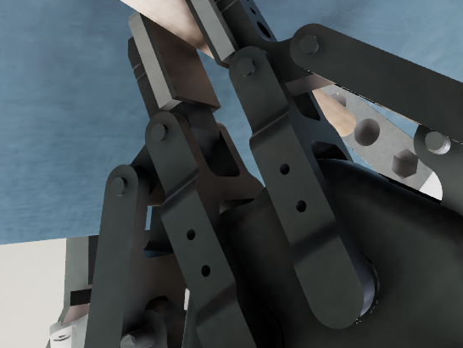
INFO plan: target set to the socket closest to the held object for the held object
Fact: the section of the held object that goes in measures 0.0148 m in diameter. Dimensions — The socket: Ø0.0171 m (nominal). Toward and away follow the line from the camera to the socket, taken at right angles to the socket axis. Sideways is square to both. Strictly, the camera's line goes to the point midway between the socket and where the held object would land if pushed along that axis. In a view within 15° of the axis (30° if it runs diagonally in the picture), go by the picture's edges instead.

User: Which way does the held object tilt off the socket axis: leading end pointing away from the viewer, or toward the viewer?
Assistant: away
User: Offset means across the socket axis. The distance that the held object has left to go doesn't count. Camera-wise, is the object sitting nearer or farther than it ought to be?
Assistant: nearer
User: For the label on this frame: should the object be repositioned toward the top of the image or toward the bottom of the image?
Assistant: Top
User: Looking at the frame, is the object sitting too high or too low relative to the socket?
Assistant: Too low
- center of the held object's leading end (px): (345, 124)
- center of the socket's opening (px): (366, 132)
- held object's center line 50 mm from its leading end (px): (297, 91)
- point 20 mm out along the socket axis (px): (350, 121)
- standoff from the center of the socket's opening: 29.7 mm
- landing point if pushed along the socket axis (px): (370, 140)
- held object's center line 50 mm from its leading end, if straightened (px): (291, 89)
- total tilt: 4 degrees
